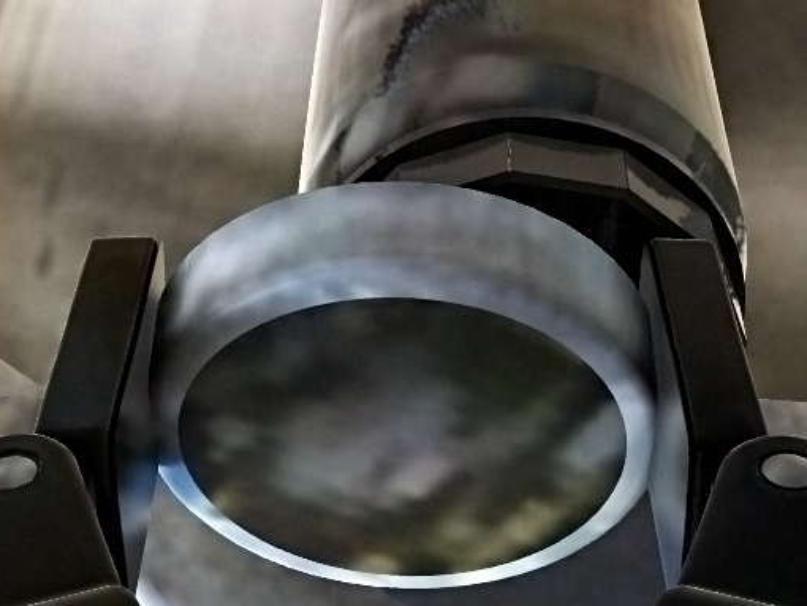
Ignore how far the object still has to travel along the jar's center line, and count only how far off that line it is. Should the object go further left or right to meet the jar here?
right

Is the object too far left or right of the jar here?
left

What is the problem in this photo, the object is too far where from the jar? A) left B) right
A

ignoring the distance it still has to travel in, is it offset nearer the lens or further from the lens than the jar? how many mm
nearer the lens, 4.7 mm

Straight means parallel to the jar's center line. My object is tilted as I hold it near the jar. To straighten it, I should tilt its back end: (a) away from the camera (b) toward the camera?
b

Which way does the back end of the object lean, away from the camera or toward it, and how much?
Away from the camera, 12.4 degrees.
